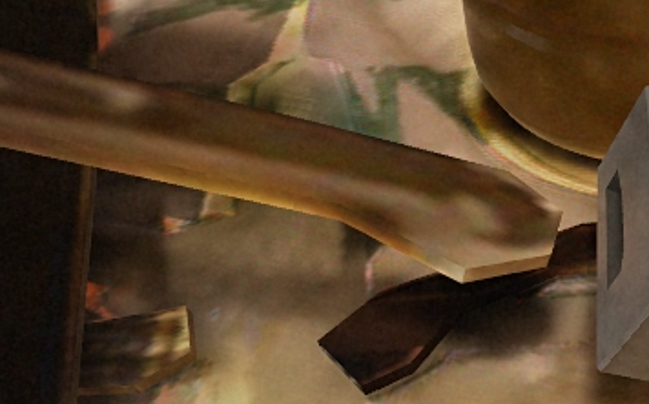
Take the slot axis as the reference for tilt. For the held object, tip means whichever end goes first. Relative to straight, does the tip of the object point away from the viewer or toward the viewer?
toward
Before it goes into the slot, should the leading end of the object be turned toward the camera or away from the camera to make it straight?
away
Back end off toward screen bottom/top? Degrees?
Toward screen bottom, 4°
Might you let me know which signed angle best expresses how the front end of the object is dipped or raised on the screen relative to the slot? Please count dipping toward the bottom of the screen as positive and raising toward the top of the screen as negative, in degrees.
-4°
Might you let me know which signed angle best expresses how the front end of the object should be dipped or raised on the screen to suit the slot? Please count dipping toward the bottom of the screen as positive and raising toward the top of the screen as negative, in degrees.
+4°
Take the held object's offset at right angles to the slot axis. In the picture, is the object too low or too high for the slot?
It's too low in the picture.
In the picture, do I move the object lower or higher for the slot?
Move it higher in the picture.
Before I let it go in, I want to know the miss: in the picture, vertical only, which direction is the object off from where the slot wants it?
Down
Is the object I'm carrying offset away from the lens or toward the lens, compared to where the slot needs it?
It's offset toward the lens.
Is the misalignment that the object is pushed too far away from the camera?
No
